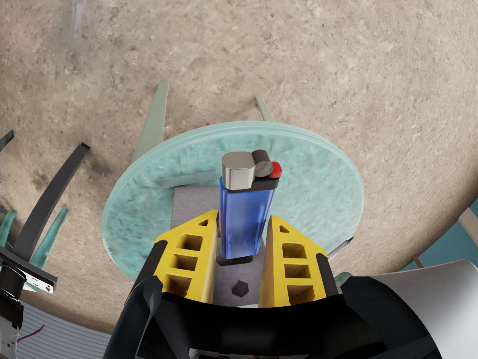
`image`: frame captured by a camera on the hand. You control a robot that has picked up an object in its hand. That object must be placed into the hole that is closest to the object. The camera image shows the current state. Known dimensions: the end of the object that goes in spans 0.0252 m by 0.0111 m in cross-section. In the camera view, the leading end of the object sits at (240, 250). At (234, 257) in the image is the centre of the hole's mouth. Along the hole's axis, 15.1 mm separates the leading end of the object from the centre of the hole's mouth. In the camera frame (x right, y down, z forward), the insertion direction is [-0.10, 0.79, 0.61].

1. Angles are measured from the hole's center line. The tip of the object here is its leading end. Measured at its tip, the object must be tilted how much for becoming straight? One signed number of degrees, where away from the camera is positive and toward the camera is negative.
-7.4°
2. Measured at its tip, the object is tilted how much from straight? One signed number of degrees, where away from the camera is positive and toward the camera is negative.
+7.4°
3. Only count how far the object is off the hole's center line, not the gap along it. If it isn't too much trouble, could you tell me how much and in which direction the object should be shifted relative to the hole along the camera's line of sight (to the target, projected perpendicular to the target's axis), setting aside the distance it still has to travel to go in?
3.3 mm away from the camera
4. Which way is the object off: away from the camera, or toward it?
toward
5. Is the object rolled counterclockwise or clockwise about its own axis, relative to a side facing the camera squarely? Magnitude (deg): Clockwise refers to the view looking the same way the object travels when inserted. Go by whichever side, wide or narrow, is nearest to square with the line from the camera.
counterclockwise, 17.6°
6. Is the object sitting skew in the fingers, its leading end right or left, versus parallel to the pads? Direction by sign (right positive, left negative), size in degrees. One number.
-0.3
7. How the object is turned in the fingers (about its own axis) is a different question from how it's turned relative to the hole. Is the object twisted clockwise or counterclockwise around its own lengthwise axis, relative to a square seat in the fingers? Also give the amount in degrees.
counterclockwise, 14.5°
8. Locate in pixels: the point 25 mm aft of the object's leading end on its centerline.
(242, 231)
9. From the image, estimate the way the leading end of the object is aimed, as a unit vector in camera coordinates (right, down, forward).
[-0.06, 0.71, 0.70]
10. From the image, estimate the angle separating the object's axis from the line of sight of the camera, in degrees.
26.4°
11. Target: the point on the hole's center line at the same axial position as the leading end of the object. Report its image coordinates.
(236, 245)
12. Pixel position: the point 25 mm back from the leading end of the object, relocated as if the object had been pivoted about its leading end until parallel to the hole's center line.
(244, 227)
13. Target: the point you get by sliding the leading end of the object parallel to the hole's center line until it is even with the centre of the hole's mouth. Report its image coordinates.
(237, 261)
